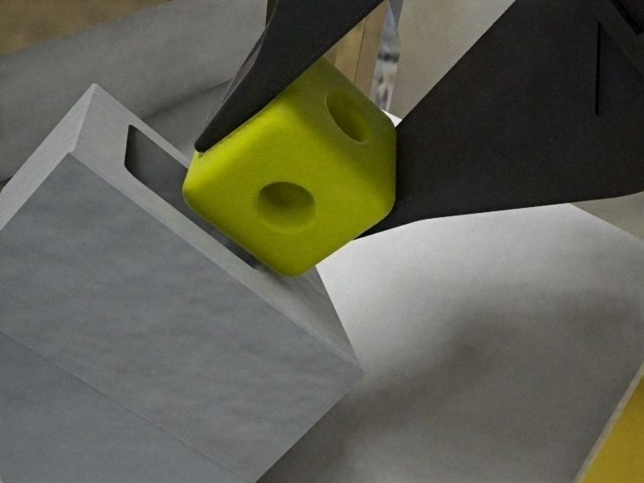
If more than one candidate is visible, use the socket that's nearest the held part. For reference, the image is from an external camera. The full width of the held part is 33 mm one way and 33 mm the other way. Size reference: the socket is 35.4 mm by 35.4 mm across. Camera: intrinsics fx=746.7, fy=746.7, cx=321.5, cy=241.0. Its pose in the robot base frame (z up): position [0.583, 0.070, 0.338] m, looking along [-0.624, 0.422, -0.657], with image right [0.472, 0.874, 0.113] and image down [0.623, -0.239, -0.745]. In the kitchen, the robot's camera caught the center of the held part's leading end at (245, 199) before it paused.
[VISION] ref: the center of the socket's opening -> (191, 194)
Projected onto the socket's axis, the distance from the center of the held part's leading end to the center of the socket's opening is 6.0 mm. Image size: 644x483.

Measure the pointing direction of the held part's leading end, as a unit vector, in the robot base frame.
[-0.34, -0.51, -0.79]
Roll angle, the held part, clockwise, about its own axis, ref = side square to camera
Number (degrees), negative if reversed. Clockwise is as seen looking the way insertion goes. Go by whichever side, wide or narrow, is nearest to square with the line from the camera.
-22
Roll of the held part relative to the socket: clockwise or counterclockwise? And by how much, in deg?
Counterclockwise, 1°
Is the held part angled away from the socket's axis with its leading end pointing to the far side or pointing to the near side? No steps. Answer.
Far side
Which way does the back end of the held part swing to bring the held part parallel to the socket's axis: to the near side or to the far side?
Far side
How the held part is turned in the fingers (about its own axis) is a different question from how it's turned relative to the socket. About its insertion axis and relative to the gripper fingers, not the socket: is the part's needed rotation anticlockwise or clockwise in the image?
clockwise
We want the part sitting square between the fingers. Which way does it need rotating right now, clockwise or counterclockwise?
It needs rotating clockwise, by 2°.
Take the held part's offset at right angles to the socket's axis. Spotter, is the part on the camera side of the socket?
No
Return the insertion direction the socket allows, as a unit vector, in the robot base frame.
[0.02, -0.70, -0.71]
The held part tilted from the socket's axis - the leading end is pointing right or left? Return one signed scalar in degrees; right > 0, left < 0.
-6
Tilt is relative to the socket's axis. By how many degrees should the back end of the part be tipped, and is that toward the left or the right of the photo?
6°, toward the left.
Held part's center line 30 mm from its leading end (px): (338, 124)
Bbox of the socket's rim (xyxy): [123, 121, 260, 274]
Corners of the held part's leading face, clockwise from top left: (204, 117), (302, 197), (288, 286), (173, 202)
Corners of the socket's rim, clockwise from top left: (129, 121), (242, 213), (260, 274), (123, 168)
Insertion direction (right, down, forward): [-0.69, 0.71, 0.16]
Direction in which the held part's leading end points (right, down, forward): [-0.70, 0.49, 0.52]
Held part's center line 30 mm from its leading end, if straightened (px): (335, 102)
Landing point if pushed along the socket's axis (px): (227, 218)
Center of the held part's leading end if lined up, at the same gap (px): (209, 174)
